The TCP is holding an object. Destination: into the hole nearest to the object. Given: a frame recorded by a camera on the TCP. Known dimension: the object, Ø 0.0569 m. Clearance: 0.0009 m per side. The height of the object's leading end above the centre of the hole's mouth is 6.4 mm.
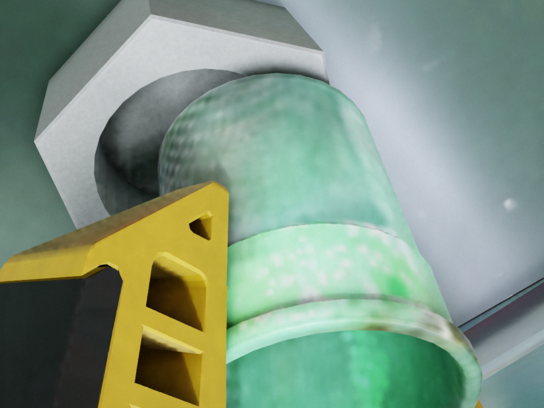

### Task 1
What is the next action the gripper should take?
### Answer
Swing the object's tail end 6 deg right and 8 deg toward the camera, pivoting on its leading end. Shift the object 16.6 mm left. Then guide it straight in.
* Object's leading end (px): x=264, y=162
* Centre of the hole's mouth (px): x=202, y=169
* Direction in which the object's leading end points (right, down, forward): [-0.08, -0.63, 0.78]
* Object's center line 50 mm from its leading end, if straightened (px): x=318, y=287
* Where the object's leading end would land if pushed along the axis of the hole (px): x=259, y=151
